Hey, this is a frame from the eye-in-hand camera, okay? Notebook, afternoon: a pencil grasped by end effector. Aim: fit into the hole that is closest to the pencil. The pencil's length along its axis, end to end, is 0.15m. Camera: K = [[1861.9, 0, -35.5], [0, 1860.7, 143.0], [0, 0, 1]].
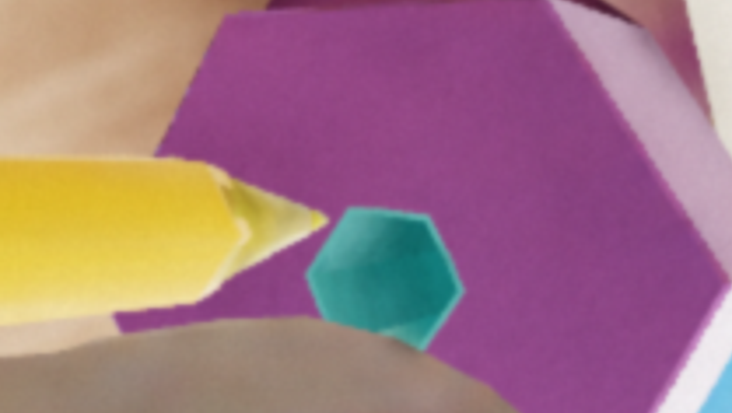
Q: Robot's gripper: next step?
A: Swing the pencil's tail end 8.5 degrees toward the camera, pivoting on its leading end. Shift the pencil 4.7 mm down in the image and 3.0 mm away from the camera. Then guide it straight in.
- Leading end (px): [325, 219]
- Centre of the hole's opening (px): [383, 282]
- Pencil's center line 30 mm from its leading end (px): [44, 234]
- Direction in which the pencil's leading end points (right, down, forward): [0.60, 0.01, 0.80]
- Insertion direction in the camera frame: [0.48, 0.00, 0.88]
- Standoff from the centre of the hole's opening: 19.9 mm
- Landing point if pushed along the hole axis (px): [412, 210]
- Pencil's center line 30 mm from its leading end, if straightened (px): [128, 241]
